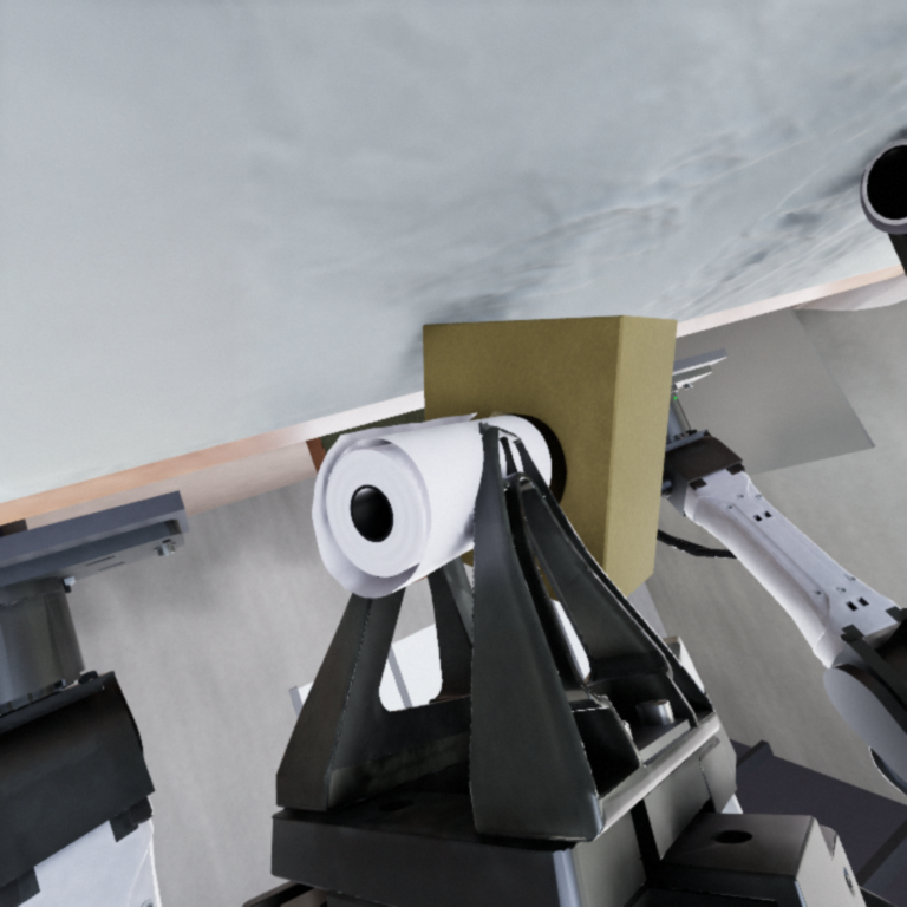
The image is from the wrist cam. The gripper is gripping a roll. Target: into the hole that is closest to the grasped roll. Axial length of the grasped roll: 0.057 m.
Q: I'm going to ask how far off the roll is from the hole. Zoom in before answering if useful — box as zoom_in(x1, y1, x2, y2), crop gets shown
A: zoom_in(320, 300, 690, 670)
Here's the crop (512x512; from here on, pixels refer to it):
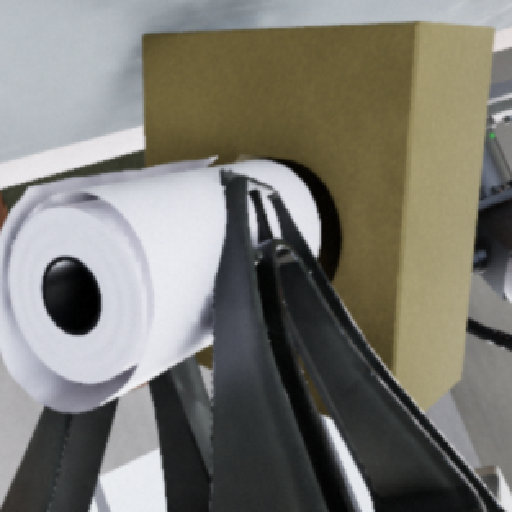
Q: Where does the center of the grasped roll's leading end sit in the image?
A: (243,238)
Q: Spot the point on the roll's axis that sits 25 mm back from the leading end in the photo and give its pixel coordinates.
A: (180,261)
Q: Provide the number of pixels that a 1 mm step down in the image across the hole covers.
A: 4.4
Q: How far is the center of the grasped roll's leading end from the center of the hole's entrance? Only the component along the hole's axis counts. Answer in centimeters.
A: 0.72 cm
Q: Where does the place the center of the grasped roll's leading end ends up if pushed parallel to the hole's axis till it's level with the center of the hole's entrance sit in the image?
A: (263,232)
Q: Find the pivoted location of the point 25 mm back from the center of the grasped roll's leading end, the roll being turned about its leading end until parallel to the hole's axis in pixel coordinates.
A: (164,264)
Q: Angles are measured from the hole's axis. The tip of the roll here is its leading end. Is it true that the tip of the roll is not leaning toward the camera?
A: Yes
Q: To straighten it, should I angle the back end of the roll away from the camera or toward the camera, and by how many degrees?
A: Away from the camera, 10 degrees
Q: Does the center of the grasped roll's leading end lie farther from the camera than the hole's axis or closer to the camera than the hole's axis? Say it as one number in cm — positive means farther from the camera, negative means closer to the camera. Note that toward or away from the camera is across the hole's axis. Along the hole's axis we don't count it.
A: 0.03
